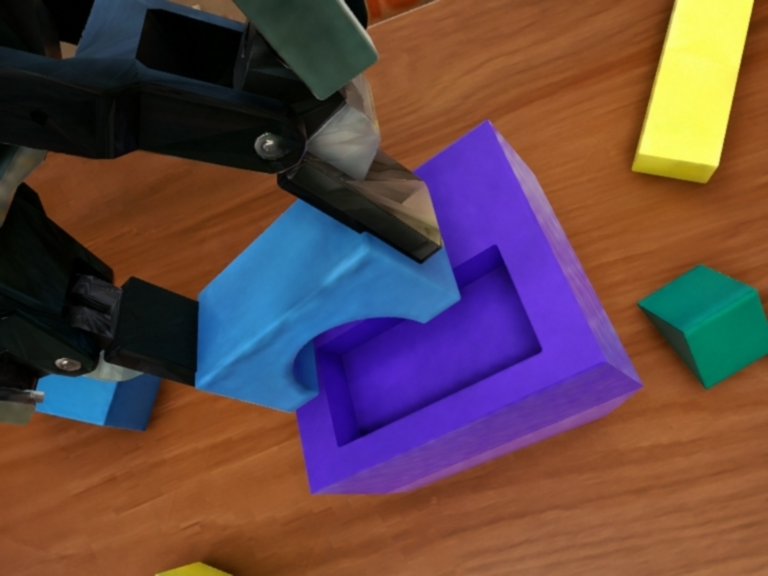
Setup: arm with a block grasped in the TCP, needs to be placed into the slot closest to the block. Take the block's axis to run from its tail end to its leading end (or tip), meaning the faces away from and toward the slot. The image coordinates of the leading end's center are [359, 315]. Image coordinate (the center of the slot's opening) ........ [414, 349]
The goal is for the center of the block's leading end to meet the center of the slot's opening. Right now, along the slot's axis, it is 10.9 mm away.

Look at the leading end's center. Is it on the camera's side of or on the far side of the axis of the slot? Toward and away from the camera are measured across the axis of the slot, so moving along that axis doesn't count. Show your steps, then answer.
Leading end at [359, 315], slot at [414, 349]
Gap along the axis ≈ 10.9 mm
Pushed straight in, it lands at [383, 324]
Its miss has a component of 37.7 px away from the camera
Scale that way ≈ 3.02 px/mm
Offset = 37.7 / 3.02 = 12.5 mm
Answer: Far side

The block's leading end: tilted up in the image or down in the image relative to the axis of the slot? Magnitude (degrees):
Down, 1°

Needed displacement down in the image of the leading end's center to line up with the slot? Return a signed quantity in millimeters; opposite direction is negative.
3.2

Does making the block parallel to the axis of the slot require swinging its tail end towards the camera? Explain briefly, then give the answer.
If it were straight, the block would be seen about 41° from end-on
It's seen about 51° from end-on
Its tail end leans 51 - 41 = 10° away from the camera, so its leading end points towards the camera
Answer: Yes

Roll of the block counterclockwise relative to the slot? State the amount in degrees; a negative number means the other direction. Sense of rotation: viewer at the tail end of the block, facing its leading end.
1
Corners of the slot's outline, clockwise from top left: [316, 348], [496, 243], [543, 351], [338, 448]
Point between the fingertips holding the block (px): [341, 308]
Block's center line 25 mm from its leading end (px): [282, 281]
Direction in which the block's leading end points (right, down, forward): [0.69, 0.34, 0.64]
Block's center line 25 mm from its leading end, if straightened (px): [292, 288]
